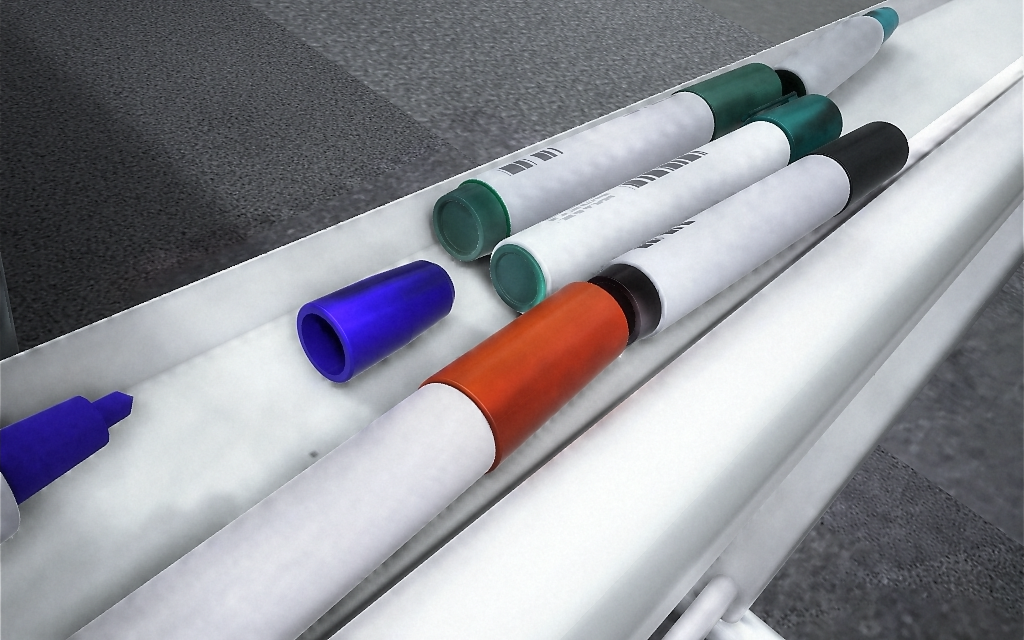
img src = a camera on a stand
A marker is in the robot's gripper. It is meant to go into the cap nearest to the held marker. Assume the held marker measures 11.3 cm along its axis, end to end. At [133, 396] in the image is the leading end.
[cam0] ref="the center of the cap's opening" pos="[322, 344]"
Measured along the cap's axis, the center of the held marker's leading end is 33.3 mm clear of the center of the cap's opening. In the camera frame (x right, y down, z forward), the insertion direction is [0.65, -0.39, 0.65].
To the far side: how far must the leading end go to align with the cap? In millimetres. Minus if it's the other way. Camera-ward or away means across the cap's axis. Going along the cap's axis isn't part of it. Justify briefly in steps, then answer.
Leading end at [133, 396], cap at [322, 344]
Gap along the axis ≈ 33.3 mm
Pushed straight in, it lands at [317, 308]
Its miss has a component of 11.5 px to the near side
Scale that way ≈ 2.91 px/mm
Offset = 11.5 / 2.91 = 4.0 mm
=> 4.0
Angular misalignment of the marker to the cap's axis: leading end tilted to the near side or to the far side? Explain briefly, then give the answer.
If it were straight, the marker would be seen about 73° from end-on
It's seen about 65° from end-on
Its rear end leans 73 - 65 = 8° to the near side, so its leading end points to the far side
=> Far side
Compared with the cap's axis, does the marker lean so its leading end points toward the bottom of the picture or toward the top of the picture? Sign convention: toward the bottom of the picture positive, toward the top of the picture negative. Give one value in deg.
-4
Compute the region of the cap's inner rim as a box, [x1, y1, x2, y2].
[301, 313, 345, 375]
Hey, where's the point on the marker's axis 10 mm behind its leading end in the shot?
[70, 431]
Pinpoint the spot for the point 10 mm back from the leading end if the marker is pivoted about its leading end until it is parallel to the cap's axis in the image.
[65, 429]
